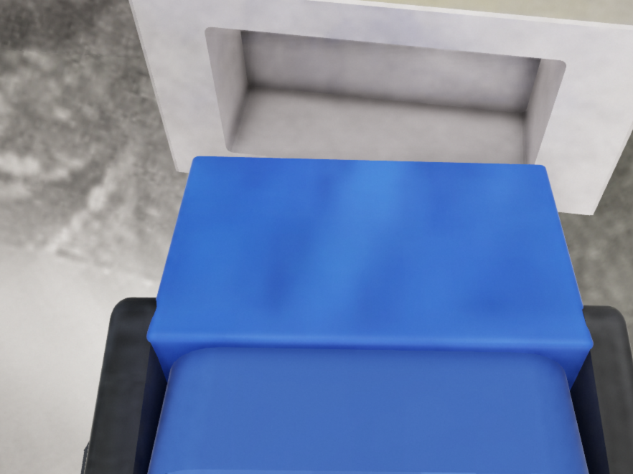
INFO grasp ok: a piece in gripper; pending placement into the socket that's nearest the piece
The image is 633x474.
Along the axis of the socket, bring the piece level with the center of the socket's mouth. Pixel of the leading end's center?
(377, 149)

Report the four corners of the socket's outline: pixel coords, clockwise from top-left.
(203, 26), (568, 60), (528, 183), (226, 151)

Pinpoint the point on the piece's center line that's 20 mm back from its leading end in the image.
(367, 304)

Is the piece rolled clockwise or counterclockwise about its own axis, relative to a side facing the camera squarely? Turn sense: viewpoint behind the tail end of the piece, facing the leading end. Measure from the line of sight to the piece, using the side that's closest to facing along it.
Clockwise

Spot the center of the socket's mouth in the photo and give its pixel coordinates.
(379, 111)

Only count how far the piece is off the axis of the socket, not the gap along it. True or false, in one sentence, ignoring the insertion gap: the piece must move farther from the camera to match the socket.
False, it must not move farther from the camera.

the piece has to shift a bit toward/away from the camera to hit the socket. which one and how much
toward, 11 mm

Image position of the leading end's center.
(367, 220)

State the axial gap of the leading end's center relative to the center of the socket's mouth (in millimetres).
19

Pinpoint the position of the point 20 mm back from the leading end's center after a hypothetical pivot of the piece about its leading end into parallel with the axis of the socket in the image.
(354, 311)

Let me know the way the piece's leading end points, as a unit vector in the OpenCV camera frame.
[0.00, -0.70, 0.71]

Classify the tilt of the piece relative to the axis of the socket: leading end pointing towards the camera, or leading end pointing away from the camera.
Away

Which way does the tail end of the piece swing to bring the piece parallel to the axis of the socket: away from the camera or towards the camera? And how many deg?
7° away

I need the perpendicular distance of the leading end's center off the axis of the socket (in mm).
11

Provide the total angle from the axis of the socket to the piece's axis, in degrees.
9
